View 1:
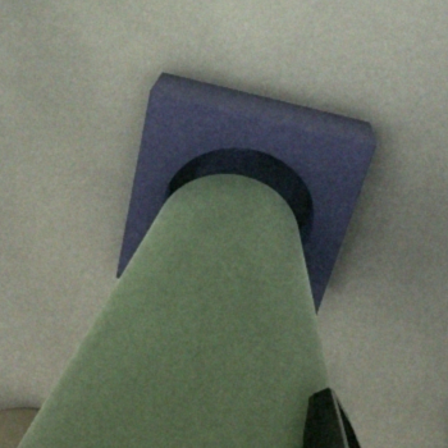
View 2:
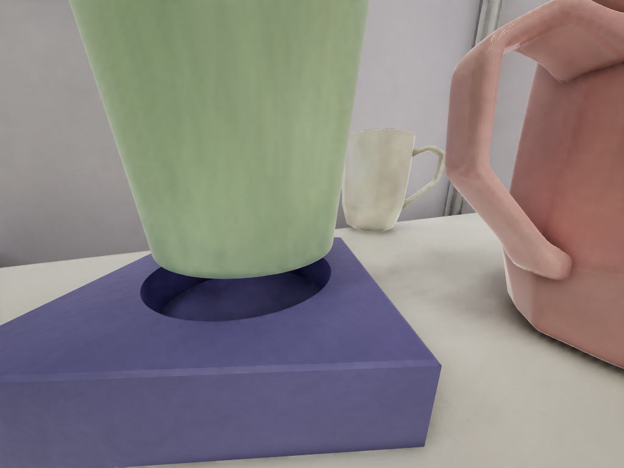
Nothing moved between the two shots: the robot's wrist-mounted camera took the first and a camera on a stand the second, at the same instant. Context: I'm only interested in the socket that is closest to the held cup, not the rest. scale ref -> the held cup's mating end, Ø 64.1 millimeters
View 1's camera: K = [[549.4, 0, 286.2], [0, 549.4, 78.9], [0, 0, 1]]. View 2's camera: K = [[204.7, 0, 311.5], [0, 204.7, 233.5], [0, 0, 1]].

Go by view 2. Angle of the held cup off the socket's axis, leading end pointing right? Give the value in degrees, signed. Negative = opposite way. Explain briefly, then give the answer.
Leading end at (252,245)
50 mm back along its center line: (245,99)
If it were straight, that would be at (245,99)
The difference has a component of 0.2 px right
At about 3.24 px/mm, that's 0.2 / 3.24 = 0.1 mm
Its tail end leans asin(0.1 / 50) = 0° that way
So: 0

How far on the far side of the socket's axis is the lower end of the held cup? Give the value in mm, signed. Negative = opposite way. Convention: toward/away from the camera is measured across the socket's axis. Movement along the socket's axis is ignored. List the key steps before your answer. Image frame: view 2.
View 2: leading end at (252,245), socket at (247,266)
View 1: leading end at (228,233), socket at (238,215)
Let g be the gap along the axis, d the offset away from view 2's camera, and s the offset to the right in view 2
s ≈ 2.3 mm
In view 2 it looks 7.8 mm out along the axis: 0.92 g + 0.38 d - 0.01 s = 7.8
In view 1 it looks -3.0 mm across the axis (right is positive): 0.99 d + 0.15 s = -3.0
Solving: g = 9.9 mm, d = -3.4 mm
So: -3.4
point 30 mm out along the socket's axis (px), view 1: (231,259)
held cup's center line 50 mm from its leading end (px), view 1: (212,321)
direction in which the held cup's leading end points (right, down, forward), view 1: [0.01, -0.35, 0.94]
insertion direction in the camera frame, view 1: [0.01, -0.35, 0.94]
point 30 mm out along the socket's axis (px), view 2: (243,192)
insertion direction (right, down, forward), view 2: [-0.02, 0.97, 0.24]
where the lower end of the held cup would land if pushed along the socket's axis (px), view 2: (253,269)
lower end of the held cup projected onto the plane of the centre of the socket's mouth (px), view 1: (230,219)
